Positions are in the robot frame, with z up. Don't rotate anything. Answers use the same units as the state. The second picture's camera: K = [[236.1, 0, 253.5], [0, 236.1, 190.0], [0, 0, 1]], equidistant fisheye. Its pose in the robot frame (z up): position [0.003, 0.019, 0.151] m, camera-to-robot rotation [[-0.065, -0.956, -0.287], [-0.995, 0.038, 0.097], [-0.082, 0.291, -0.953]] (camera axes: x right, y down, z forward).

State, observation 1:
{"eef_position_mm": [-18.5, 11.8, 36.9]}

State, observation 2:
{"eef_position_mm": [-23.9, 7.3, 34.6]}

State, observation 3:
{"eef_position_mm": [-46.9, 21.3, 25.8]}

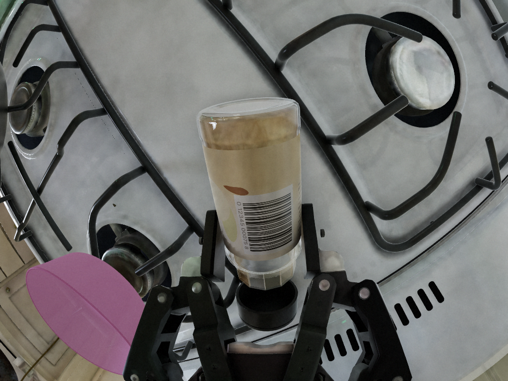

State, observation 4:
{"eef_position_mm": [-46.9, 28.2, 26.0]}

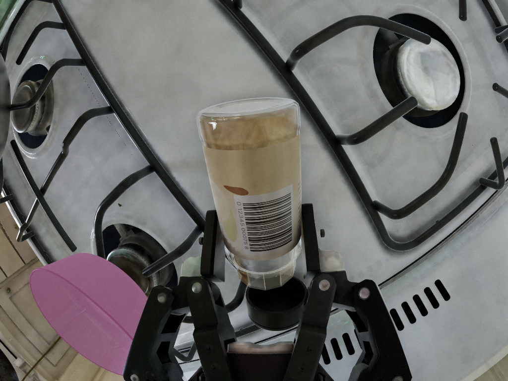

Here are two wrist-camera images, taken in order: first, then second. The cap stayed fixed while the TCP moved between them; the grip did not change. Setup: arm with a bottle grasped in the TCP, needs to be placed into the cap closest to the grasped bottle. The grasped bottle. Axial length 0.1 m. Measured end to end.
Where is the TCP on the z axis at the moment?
26.0 mm

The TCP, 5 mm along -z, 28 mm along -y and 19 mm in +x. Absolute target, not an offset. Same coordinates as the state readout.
[-27.9, 0.2, 21.0]
